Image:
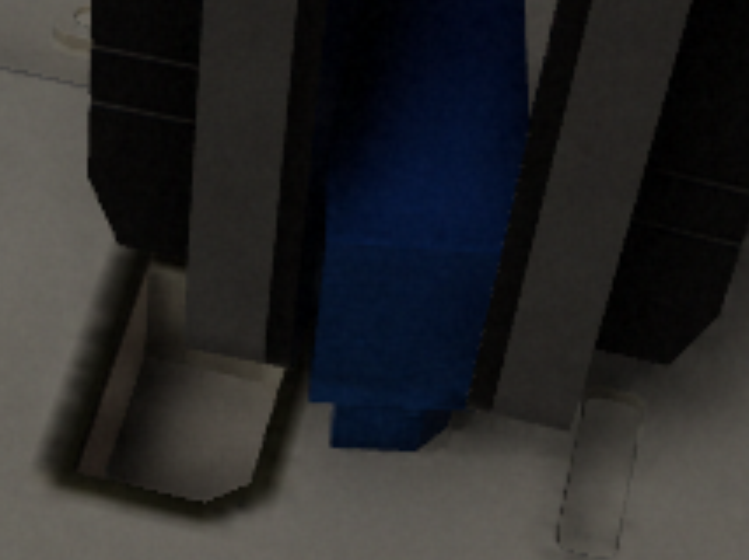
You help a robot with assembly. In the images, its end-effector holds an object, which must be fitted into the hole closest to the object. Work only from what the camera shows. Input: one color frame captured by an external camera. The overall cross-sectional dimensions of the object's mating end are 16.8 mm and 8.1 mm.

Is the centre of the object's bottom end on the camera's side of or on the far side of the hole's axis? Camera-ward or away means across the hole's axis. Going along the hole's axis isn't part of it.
Far side
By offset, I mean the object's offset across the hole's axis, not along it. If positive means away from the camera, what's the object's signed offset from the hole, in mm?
+3 mm
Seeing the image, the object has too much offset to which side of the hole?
The right
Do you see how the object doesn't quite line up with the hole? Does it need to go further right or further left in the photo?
It needs to go further left.
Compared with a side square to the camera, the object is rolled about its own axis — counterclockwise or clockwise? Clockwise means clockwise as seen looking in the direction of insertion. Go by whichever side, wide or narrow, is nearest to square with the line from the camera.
Counterclockwise
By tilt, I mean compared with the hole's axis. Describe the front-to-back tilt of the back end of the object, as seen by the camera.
Leaning toward the camera
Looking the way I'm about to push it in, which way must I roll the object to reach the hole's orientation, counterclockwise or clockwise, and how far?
Clockwise, 12.3°.
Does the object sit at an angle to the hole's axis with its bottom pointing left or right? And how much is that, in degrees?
0.1 degrees left
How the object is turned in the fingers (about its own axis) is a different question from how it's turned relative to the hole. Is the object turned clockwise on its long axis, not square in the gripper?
No
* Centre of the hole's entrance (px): [194, 374]
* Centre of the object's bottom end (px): [389, 346]
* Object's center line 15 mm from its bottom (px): [411, 217]
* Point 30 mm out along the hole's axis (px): [211, 53]
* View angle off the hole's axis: 38.6 degrees
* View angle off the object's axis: 33.7 degrees
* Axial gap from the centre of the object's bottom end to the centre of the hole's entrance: 2 mm
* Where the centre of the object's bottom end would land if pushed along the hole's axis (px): [387, 360]
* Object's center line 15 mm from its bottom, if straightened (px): [412, 198]
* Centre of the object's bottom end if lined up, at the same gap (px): [194, 360]
